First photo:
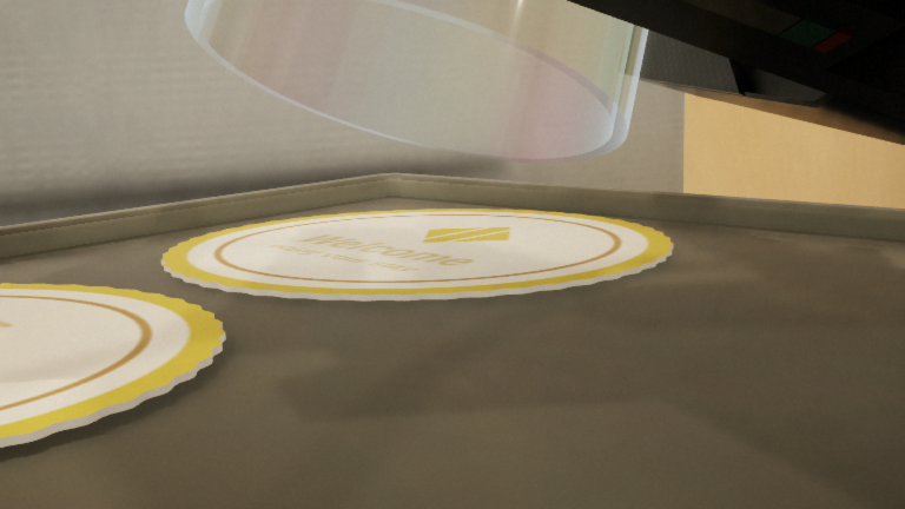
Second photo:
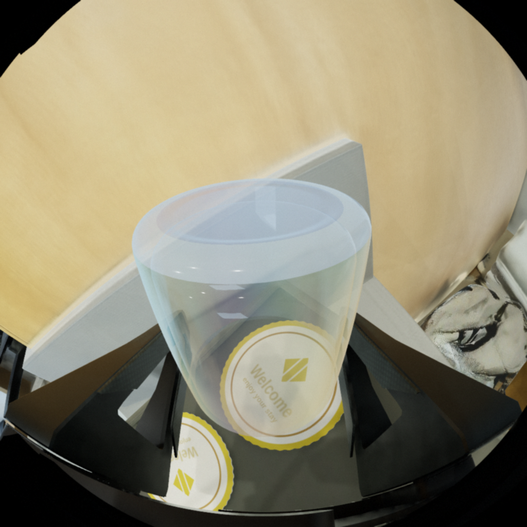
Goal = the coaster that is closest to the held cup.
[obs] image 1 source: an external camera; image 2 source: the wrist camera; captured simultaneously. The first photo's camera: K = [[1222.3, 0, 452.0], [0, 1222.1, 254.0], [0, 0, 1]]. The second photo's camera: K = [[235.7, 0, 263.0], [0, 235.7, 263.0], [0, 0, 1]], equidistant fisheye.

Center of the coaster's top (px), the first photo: [418, 242]
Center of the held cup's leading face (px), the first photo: [406, 85]
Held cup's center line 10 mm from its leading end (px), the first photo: [421, 27]
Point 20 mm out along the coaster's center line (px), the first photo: [415, 116]
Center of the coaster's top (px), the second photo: [280, 382]
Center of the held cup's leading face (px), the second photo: [262, 367]
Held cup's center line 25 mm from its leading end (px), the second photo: [259, 335]
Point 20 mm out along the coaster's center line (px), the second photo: [267, 375]
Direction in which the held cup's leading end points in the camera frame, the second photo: [0.04, 0.84, 0.54]
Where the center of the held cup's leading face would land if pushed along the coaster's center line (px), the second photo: [278, 377]
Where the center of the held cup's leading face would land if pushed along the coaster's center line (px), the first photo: [410, 240]
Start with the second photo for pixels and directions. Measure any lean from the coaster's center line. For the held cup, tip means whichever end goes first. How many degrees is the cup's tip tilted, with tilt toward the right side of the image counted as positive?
-18°
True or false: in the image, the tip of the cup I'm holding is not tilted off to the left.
False
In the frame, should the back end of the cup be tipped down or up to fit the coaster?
down
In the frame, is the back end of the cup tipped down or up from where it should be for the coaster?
up
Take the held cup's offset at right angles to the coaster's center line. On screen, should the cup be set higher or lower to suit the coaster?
lower
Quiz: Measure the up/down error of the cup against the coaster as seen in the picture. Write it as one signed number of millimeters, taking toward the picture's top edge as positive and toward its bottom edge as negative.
+3.1 mm
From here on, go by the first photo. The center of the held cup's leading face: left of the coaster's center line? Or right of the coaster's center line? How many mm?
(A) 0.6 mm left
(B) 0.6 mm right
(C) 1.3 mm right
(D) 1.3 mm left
D
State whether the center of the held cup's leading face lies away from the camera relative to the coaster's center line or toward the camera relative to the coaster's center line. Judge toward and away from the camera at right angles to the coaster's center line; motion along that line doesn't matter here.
Away
